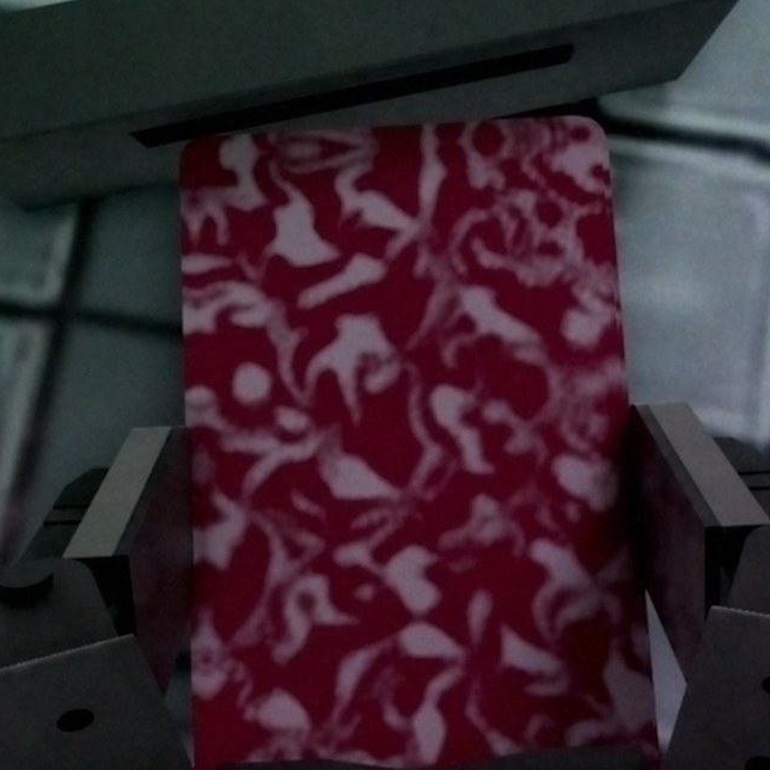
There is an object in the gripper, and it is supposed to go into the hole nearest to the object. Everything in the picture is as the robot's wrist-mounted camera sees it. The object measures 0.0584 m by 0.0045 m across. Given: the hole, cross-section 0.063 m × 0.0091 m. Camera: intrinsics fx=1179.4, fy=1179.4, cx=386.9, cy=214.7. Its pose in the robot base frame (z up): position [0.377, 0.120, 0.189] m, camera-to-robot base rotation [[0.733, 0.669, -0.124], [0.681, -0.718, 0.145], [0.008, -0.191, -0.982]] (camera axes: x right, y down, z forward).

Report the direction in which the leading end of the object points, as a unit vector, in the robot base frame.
[-0.72, 0.70, 0.01]

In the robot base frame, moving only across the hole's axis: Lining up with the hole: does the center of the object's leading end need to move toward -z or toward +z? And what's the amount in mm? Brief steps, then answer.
Move to the right ≈ -4.1 mm, along [0.58, 0.81, 0.05]
Move away from the viewer ≈ 1.6 mm, along [0.03, 0.04, -1.00]
z: -4.1 × 0.05 + 1.6 × -1.0 = -1.8 mm
Answer: -z, 1.8 mm

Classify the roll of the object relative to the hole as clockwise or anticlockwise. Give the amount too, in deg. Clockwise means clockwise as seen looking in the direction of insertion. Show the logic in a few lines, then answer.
Across its leading end, its midline runs from [191, 139] to [595, 118]
Matched to the hole, that would run from [191, 139] to [594, 118]
So it's rolled about 0°
Answer: 0 degrees

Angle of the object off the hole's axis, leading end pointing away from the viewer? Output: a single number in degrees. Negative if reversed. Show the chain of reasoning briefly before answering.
If it were straight, the object would be seen about 75° from end-on
It's seen about 76° from end-on
Its tail end leans 76 - 75 = 1° away from the viewer, so its leading end points toward the viewer
Answer: -1

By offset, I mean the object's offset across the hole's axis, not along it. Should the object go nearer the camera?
No

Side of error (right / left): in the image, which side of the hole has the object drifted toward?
Right

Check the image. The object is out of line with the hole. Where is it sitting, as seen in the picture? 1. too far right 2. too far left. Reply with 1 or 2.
1

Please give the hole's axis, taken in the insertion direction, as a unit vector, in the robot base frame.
[-0.81, 0.58, 0.00]

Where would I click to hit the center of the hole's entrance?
[355, 96]

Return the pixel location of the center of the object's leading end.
[392, 128]

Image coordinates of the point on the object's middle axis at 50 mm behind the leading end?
[412, 500]

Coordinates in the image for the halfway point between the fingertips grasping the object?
[412, 493]

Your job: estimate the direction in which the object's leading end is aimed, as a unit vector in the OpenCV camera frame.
[-0.05, -0.98, 0.18]

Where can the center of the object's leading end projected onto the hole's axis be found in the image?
[364, 137]

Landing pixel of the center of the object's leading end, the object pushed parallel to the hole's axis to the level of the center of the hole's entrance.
[384, 87]

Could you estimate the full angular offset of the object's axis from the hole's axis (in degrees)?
9 degrees
